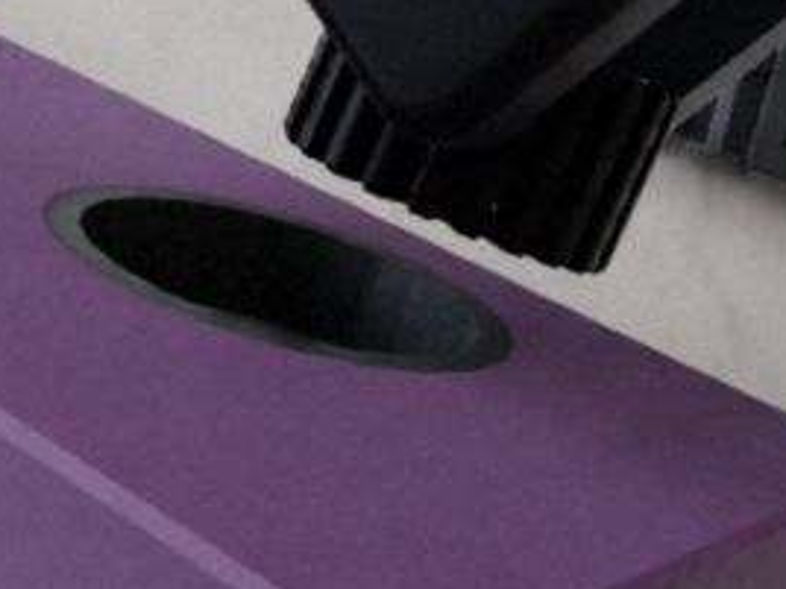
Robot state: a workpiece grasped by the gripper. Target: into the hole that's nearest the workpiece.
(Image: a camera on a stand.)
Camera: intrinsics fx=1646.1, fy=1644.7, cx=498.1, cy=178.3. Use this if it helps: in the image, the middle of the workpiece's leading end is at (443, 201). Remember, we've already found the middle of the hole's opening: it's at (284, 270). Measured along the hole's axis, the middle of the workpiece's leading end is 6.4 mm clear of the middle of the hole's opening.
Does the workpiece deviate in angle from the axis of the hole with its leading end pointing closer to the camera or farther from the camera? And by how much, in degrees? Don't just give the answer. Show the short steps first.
Leading end at (443, 201)
10 mm back along its center line: (509, 53)
If it were straight, that would be at (494, 47)
The difference has a component of 1.1 px farther from the camera
At about 1.77 px/mm, that's 1.1 / 1.77 = 0.6 mm
Its back end leans asin(0.6 / 10) = 3° that way, so its leading end points closer to the camera
Answer: Closer, 3°
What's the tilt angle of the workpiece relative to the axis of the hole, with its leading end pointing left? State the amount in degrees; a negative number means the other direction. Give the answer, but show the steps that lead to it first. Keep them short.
Leading end at (443, 201)
10 mm back along its center line: (509, 53)
If it were straight, that would be at (494, 47)
The difference has a component of 16.5 px right
At about 16.46 px/mm, that's 16.5 / 16.46 = 1.0 mm
Its back end leans asin(1.0 / 10) = 6° that way, so its leading end points left
Answer: 6
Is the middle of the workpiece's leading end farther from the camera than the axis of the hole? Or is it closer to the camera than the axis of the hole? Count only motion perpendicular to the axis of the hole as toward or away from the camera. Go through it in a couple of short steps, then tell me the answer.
Leading end at (443, 201), hole at (284, 270)
Gap along the axis ≈ 6.4 mm
Pushed straight in, it lands at (412, 297)
Its miss has a component of 12.8 px farther from the camera
Scale that way ≈ 4.23 px/mm
Offset = 12.8 / 4.23 = 3.0 mm
Answer: Farther
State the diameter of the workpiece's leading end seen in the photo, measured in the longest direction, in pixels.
353 px
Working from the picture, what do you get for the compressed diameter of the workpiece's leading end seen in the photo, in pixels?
45 px
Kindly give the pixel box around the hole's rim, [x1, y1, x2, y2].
[79, 196, 479, 355]
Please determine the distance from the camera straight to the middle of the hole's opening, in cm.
10.0 cm
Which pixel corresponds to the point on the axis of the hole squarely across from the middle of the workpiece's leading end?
(315, 171)
